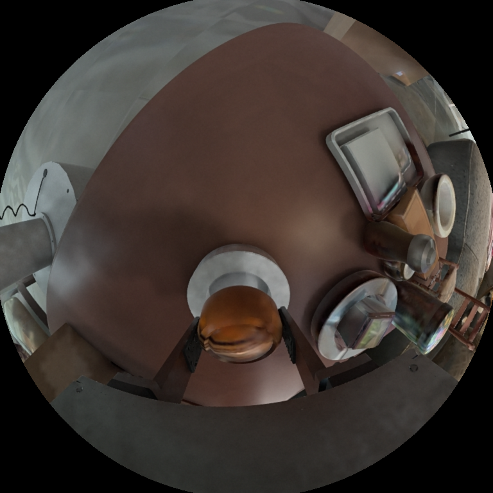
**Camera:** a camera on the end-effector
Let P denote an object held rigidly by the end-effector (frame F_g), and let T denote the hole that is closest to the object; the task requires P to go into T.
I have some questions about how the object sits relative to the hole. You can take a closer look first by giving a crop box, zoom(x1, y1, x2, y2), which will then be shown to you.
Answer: zoom(140, 210, 290, 360)
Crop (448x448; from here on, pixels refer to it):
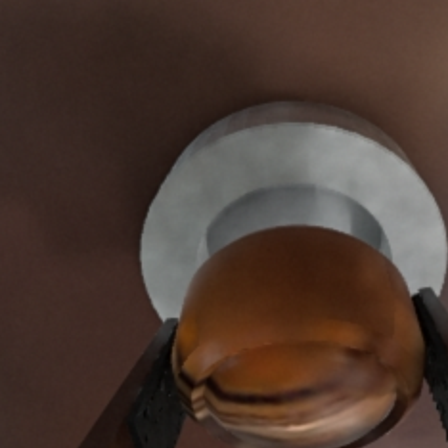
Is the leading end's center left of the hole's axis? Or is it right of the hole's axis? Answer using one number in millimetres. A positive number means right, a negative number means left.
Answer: +0.7
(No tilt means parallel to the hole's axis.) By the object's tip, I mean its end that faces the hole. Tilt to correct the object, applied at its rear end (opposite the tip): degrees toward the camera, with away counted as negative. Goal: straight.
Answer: 9°
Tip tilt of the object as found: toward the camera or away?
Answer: As found, the tip is tilted 9° toward the camera.
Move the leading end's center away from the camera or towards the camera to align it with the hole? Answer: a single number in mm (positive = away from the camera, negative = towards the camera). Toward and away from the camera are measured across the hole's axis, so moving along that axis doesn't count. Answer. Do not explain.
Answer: +7.7
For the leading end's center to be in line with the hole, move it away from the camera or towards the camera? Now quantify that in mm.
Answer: away, 7.7 mm
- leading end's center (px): (297, 306)
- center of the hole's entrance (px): (294, 274)
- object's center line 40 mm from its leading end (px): (300, 413)
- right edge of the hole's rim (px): (392, 269)
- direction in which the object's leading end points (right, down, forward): [-0.05, -0.38, 0.92]
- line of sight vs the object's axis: 44°
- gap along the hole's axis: 31.7 mm
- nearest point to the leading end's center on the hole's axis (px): (296, 326)
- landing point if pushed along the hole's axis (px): (295, 256)
